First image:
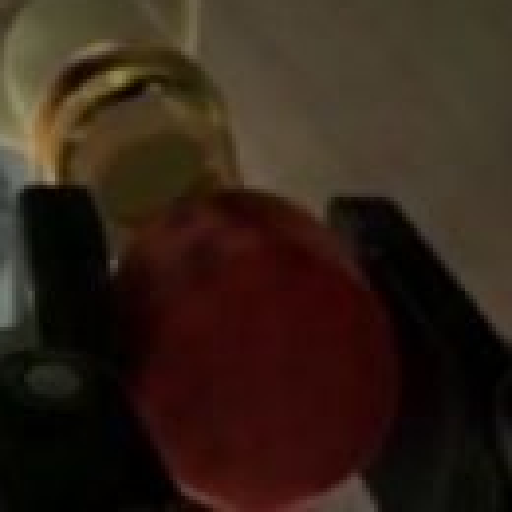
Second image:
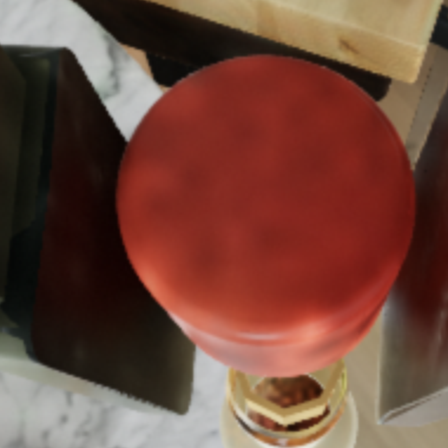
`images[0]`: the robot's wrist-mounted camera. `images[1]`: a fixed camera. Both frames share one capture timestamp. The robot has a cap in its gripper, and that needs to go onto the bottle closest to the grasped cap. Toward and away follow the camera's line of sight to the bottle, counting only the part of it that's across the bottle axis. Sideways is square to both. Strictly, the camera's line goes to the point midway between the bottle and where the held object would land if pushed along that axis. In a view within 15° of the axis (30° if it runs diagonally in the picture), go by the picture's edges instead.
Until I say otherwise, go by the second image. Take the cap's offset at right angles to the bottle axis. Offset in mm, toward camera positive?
-2 mm
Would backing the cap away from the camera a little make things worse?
Yes
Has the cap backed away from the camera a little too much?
Yes
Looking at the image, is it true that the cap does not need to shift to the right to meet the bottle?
No
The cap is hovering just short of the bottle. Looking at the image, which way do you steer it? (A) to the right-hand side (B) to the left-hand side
A
